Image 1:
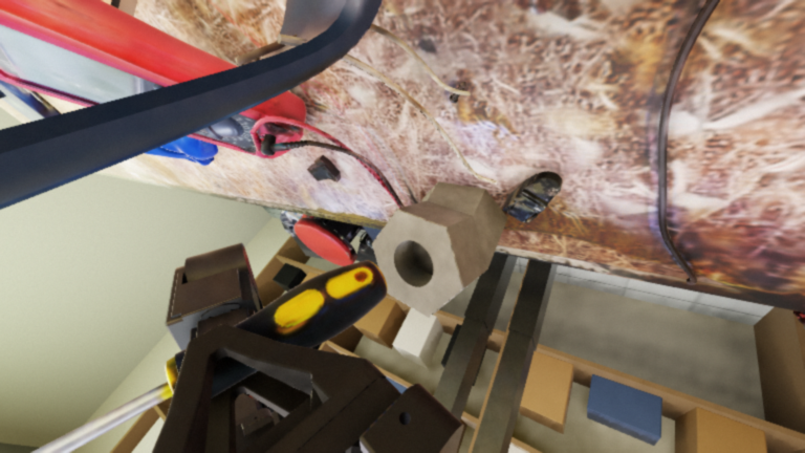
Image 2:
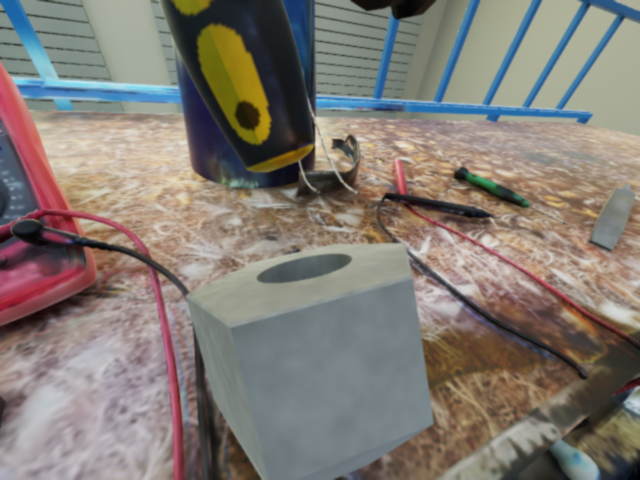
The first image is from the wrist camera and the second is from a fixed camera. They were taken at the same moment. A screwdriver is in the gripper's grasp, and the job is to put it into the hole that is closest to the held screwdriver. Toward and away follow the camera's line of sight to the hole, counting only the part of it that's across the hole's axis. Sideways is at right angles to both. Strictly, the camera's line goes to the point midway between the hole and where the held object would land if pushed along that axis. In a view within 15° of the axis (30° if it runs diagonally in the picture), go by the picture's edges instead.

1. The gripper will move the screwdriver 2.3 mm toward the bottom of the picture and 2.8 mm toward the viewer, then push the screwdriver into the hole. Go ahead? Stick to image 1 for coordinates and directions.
No. That move goes the wrong way. Swing the screwdriver's rear end 17° toward the viewer, pivoting on its leading end. Shift the screwdriver 2.3 mm toward the bottom of the picture and 2.8 mm away from the viewer. Then push it straight in.
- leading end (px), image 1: (378,277)
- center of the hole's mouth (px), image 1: (412,263)
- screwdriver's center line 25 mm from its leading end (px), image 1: (341,297)
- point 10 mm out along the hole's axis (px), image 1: (403,268)
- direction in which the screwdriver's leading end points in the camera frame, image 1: [0.77, -0.34, 0.54]
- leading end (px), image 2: (284,165)
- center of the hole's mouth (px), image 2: (304,266)
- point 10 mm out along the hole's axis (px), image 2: (299,238)
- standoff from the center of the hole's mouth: 35.0 mm
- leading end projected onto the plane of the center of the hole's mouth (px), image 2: (304,264)
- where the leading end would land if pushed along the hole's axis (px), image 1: (413,259)
